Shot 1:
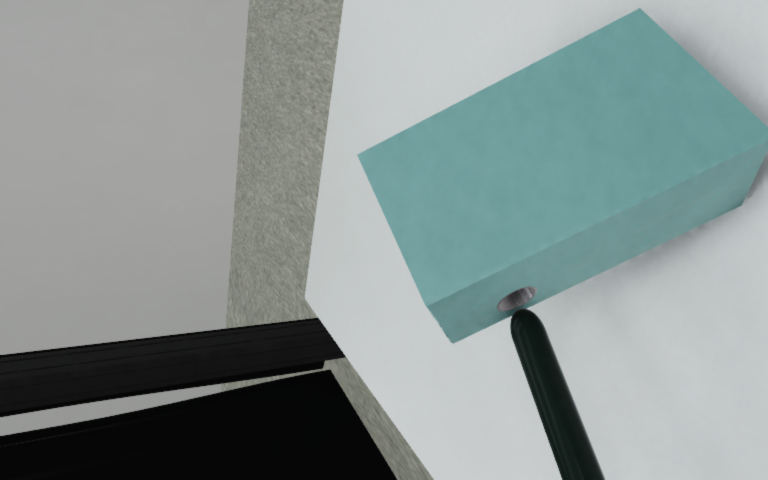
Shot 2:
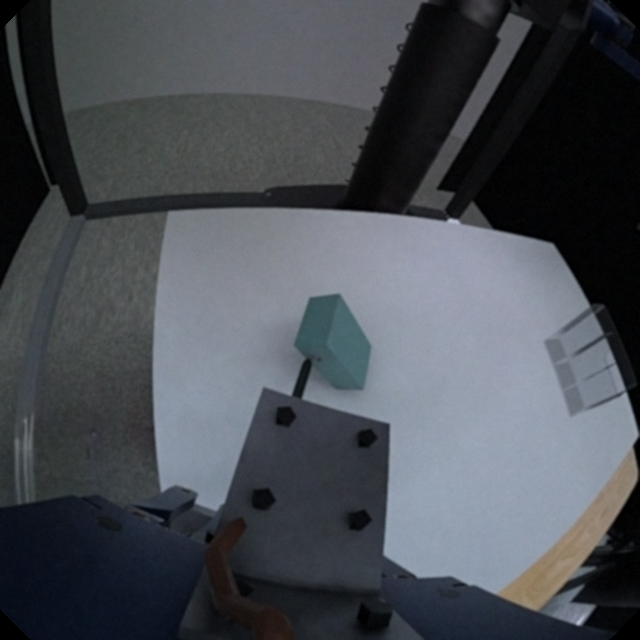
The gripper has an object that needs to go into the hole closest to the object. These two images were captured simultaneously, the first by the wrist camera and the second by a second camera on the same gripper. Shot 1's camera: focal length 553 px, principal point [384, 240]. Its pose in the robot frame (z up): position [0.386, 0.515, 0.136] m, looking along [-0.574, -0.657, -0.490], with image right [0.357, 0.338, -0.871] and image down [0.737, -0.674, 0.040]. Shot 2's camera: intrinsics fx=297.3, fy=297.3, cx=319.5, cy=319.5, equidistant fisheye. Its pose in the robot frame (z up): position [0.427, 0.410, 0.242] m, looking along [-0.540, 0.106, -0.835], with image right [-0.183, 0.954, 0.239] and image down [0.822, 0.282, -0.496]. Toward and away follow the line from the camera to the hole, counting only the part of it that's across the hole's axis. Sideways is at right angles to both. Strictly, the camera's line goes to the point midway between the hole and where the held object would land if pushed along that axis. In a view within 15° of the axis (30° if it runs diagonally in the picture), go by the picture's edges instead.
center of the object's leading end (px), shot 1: [519, 309]
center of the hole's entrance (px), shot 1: [517, 299]
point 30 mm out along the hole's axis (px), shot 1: [590, 429]
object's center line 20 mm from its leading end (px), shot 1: [551, 393]
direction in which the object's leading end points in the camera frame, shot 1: [-0.19, -0.79, 0.58]
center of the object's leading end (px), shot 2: [308, 359]
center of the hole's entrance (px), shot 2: [315, 358]
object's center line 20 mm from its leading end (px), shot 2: [301, 382]
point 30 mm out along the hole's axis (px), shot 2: [304, 397]
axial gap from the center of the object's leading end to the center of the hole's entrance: 0.6 mm
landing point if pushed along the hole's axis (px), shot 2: [309, 358]
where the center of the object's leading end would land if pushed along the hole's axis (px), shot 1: [518, 307]

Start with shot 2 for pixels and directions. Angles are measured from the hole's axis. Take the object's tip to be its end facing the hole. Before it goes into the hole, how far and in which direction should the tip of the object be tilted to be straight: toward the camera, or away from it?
9.1° toward the camera

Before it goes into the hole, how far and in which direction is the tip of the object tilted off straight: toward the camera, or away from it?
9.1° away from the camera

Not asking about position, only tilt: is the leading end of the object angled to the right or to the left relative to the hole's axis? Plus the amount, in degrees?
1.3° right

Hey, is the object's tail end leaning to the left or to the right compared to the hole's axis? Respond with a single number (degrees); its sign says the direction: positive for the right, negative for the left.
-1.3

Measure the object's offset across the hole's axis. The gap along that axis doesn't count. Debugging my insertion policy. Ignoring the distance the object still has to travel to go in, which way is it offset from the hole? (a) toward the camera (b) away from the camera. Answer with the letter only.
b

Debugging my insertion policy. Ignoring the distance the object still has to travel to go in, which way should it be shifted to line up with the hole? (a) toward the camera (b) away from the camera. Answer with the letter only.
a

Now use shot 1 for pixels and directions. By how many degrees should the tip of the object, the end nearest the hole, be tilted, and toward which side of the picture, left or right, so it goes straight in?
7.8° to the left

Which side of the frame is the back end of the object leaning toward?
Left
